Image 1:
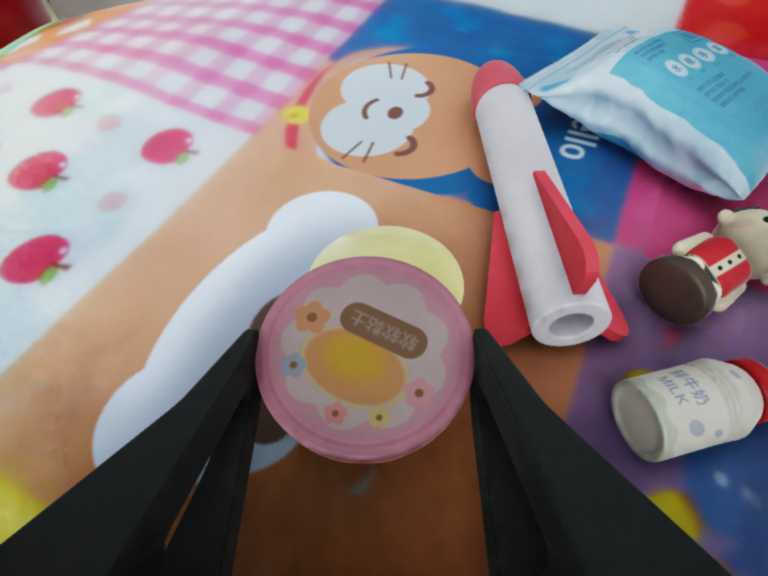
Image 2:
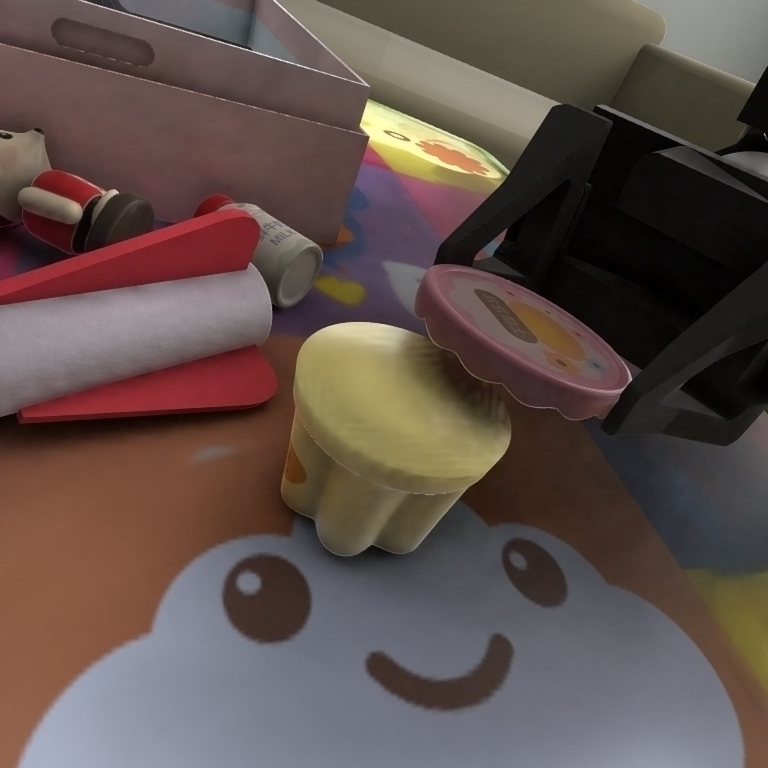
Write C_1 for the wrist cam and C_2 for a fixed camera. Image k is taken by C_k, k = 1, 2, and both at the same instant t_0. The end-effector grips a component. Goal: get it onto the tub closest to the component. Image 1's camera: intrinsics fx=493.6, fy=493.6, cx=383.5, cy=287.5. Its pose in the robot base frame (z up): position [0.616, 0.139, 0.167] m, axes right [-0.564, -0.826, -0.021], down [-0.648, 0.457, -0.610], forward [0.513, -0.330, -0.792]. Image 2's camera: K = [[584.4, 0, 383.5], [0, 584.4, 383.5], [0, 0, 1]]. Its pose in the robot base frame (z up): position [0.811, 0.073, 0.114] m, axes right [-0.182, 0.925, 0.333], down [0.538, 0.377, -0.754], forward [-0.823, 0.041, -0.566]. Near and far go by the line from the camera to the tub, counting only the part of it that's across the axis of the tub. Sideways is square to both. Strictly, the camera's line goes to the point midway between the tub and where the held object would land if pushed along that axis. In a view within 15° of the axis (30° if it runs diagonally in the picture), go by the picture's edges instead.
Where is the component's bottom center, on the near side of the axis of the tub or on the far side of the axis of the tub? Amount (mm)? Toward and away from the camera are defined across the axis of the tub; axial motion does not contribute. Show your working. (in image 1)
Image 1: bottom at [366, 357], tub at [384, 281]
Image 2: bottom at [512, 349], tub at [407, 388]
Let g be the gap along the axis, d the offset away from image 1's camera, and s the offset to the right in image 1
s ≈ -6.9 mm
In image 1 it looks -20.9 mm out along the axis: 0.62 g + 0.78 d + 0.03 s = -20.9
In image 2 it looks 20.8 mm out along the axis: 0.83 g - 0.5 d + 0.24 s = 20.8
Solving: g = 7.5 mm, d = -32.5 mm
Answer: 32.5 mm to the near side
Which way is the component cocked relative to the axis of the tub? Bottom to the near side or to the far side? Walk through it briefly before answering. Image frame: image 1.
If it were straight, the component would be seen about 30° from end-on
It's seen about 23° from end-on
Its top leans 30 - 23 = 7° to the near side, so its bottom points to the far side
Answer: far side
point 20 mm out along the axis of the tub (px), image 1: [383, 240]
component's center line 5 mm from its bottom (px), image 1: [365, 350]
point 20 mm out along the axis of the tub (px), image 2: [441, 317]
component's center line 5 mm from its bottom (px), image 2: [522, 333]
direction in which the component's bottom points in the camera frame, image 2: [-0.40, 0.78, 0.48]
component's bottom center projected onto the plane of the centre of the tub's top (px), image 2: [500, 371]
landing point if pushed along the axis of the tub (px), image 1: [367, 370]
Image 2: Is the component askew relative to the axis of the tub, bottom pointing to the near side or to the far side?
near side
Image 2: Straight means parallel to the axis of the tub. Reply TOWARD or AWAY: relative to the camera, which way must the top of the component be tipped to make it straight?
TOWARD
